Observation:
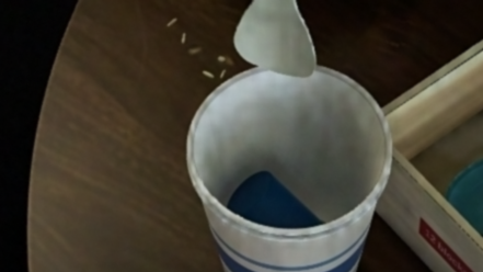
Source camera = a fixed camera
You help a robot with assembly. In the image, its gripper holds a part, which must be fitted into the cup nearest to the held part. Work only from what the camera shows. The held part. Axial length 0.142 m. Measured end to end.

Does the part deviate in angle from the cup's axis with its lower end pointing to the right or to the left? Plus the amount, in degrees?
0 deg
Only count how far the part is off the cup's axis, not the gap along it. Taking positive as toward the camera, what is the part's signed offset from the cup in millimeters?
+2.9 mm
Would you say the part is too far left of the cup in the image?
Yes
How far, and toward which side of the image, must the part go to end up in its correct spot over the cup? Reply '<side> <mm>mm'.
right 3.1mm
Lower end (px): (279,72)
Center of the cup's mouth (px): (288,145)
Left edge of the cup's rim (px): (191,148)
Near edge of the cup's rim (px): (290,229)
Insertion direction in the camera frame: [0.08, 0.52, 0.85]
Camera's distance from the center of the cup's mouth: 78.3 cm
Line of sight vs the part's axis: 36 deg
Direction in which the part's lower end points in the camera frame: [0.09, 0.52, 0.85]
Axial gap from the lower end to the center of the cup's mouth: 59.0 mm
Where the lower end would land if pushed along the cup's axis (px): (281,151)
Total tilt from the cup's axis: 0 deg
